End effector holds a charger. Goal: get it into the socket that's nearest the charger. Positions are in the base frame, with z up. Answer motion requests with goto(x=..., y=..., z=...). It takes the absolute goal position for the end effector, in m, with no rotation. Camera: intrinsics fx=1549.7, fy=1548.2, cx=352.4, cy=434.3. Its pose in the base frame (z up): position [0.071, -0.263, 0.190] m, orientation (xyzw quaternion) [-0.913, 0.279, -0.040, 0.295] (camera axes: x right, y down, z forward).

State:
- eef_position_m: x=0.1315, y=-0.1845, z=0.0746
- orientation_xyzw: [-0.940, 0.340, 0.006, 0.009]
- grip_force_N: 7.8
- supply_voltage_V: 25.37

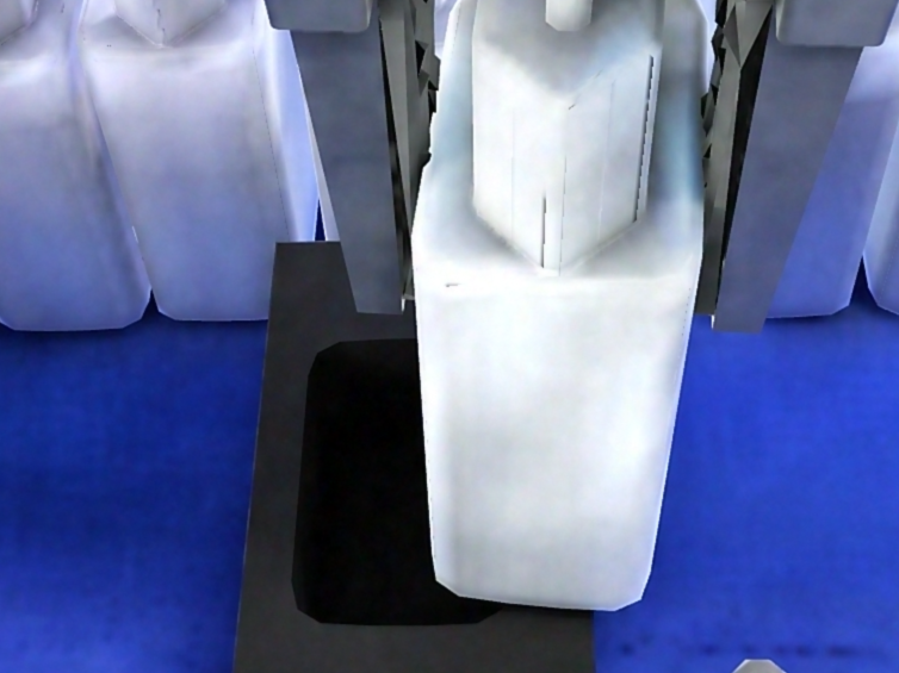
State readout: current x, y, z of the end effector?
x=0.1315, y=-0.1845, z=0.0746

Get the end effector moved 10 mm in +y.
goto(x=0.1315, y=-0.1745, z=0.0746)

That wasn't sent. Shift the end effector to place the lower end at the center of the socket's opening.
goto(x=0.1170, y=-0.1753, z=0.0738)
